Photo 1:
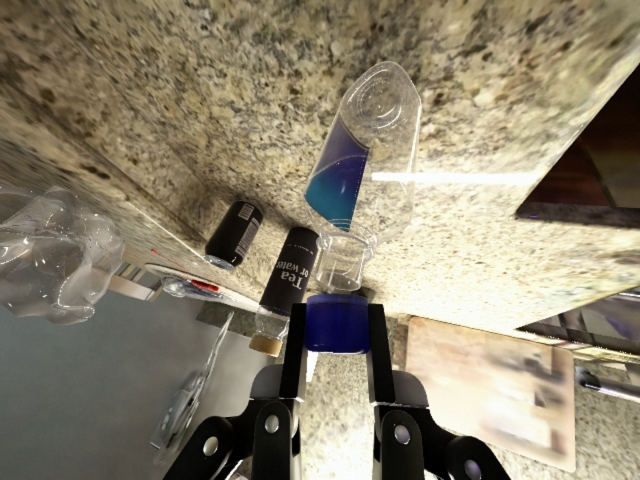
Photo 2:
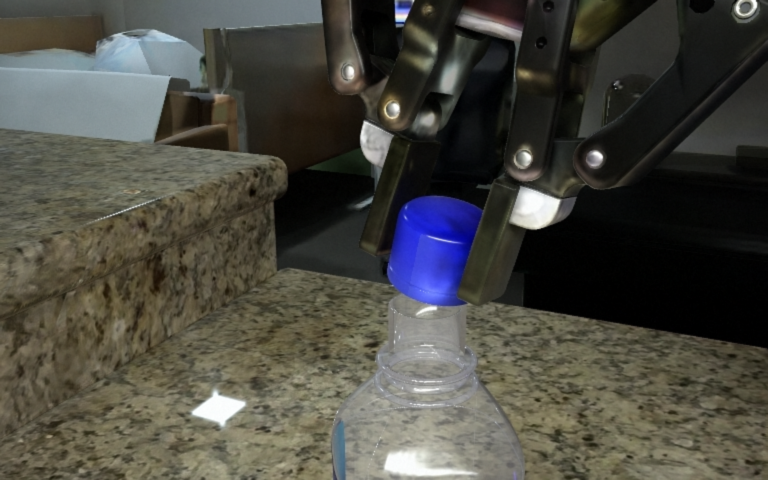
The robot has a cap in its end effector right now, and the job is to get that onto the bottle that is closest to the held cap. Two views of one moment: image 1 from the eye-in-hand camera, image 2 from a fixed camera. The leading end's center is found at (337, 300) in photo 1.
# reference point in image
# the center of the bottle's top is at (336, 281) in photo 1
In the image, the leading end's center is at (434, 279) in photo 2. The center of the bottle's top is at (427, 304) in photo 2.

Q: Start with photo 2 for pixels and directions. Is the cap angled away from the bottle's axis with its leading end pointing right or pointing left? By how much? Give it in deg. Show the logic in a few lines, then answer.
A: Leading end at (434, 279)
20 mm back along its center line: (446, 223)
If it were straight, that would be at (436, 218)
The difference has a component of 10.7 px right
At about 3.27 px/mm, that's 10.7 / 3.27 = 3.3 mm
Its back end leans asin(3.3 / 20) = 9° that way, so its leading end points left
Answer: left, 9°
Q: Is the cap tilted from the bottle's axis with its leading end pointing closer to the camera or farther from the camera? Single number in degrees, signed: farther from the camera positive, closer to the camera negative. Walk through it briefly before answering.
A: If it were straight, the cap would be seen about 69° from end-on
It's seen about 59° from end-on
Its back end leans 69 - 59 = 10° closer to the camera, so its leading end points farther from the camera
Answer: 10
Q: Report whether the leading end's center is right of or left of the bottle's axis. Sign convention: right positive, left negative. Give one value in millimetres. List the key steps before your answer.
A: Leading end at (434, 279), bottle at (427, 304)
Gap along the axis ≈ 9.5 mm
Pushed straight on, it lands at (434, 306)
Its miss has a component of 6.9 px right
Scale that way ≈ 3.12 px/mm
Offset = 6.9 / 3.12 = 2.2 mm
Answer: 2.2
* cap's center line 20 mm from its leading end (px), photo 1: (337, 344)
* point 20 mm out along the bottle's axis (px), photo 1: (326, 320)
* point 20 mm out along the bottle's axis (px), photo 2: (428, 246)
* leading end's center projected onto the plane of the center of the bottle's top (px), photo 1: (341, 282)
